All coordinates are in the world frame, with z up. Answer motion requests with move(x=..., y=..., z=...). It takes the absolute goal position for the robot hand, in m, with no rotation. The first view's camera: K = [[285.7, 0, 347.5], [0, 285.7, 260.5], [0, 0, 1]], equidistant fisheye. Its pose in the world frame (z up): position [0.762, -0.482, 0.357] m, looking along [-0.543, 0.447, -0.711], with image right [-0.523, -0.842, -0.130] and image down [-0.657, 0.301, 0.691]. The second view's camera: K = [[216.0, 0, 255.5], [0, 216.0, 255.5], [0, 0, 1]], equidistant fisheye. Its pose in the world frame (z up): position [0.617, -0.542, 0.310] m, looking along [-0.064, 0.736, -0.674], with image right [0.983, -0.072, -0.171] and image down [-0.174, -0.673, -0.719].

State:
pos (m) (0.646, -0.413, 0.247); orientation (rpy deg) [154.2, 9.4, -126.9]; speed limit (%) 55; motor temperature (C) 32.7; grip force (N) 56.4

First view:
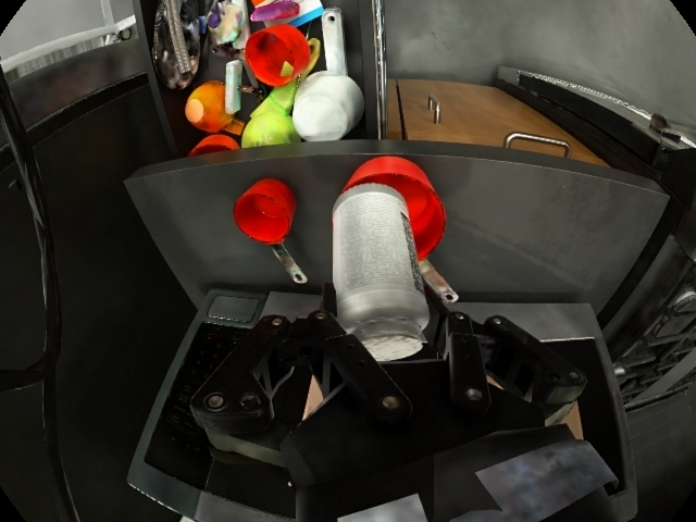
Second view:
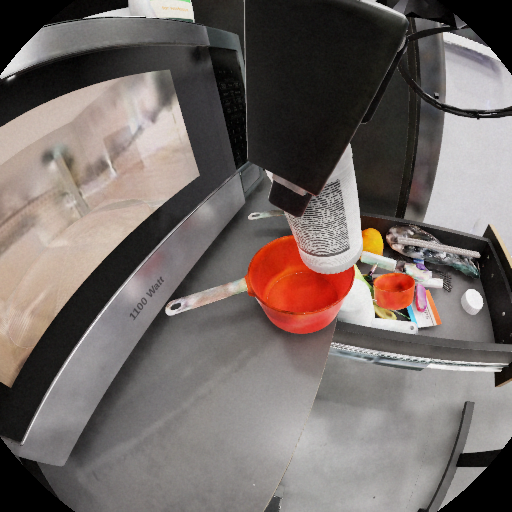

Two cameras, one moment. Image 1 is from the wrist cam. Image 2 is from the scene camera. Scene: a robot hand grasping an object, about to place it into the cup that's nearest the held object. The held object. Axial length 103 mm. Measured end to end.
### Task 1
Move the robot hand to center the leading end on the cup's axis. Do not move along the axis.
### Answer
move(x=0.618, y=-0.414, z=0.247)
